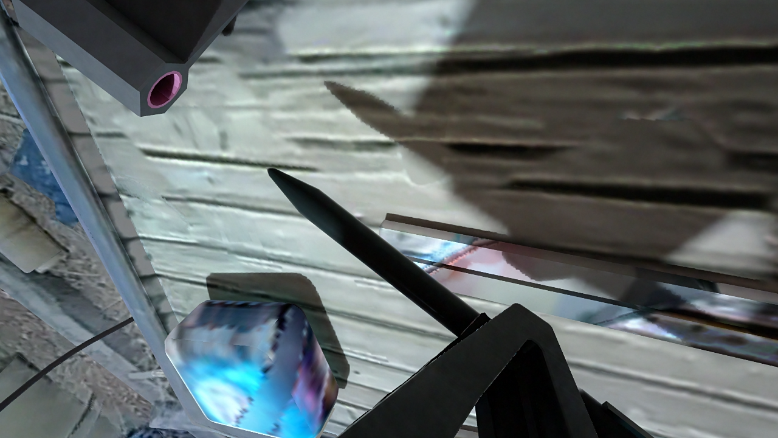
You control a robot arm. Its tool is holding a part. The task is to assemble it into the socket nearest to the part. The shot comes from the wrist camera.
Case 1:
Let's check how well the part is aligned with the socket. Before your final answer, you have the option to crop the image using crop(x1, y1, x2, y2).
crop(140, 50, 430, 340)
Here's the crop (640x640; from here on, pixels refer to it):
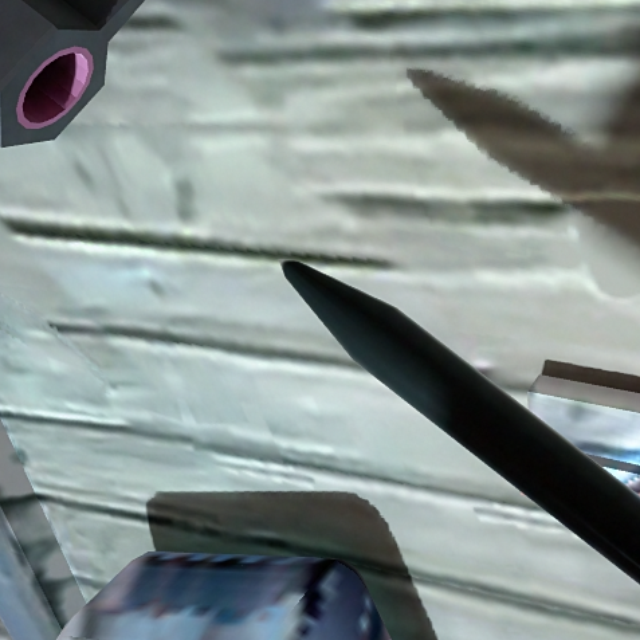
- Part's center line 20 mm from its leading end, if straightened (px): [421, 368]
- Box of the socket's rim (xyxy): [22, 52, 87, 123]
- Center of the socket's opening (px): [56, 88]
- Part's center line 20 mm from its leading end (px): [418, 367]
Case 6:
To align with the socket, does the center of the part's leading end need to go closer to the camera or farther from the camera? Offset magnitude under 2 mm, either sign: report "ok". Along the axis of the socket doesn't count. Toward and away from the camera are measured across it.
ok
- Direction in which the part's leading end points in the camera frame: [-0.79, -0.61, 0.08]
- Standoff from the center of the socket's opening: 29.6 mm
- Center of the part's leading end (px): [278, 259]
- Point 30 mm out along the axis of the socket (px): [280, 261]
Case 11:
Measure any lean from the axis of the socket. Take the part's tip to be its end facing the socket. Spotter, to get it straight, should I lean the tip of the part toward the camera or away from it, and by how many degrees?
Toward the camera, 9°
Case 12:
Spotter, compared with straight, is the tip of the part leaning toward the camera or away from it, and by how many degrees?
Away from the camera, 9°
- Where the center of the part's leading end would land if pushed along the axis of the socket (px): [58, 89]
